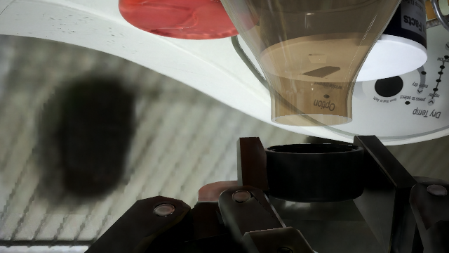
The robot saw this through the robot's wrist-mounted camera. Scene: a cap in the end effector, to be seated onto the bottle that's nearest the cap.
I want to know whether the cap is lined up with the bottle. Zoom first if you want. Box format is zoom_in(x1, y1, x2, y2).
zoom_in(240, 70, 400, 230)
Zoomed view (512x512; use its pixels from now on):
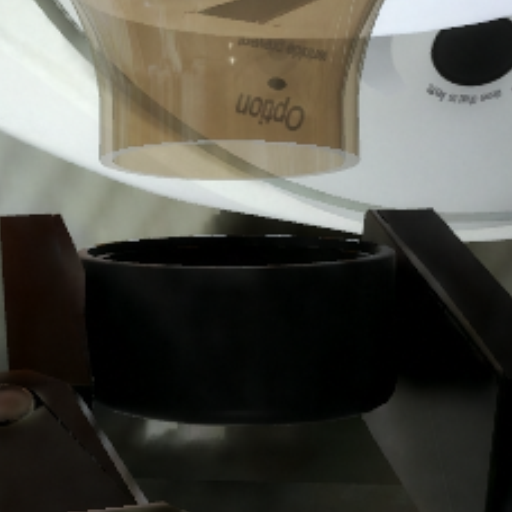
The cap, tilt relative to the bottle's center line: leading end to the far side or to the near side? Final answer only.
near side
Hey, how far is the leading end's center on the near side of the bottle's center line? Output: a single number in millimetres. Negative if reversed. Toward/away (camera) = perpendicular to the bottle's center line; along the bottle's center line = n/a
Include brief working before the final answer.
Leading end at (232, 249), bottle at (228, 162)
Gap along the axis ≈ 10.0 mm
Pushed straight on, it lands at (233, 144)
Its miss has a component of 17.9 px to the near side
Scale that way ≈ 1.64 px/mm
Offset = 17.9 / 1.64 = 10.9 mm
Answer: 10.9
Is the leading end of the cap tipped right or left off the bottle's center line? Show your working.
Leading end at (232, 249)
10 mm back along its center line: (233, 355)
If it were straight, that would be at (230, 356)
The difference has a component of 3.1 px right
At about 10.78 px/mm, that's 3.1 / 10.78 = 0.3 mm
Its back end leans asin(0.3 / 10) = 2° that way, so its leading end points left
Answer: left
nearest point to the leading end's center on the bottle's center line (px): (227, 261)
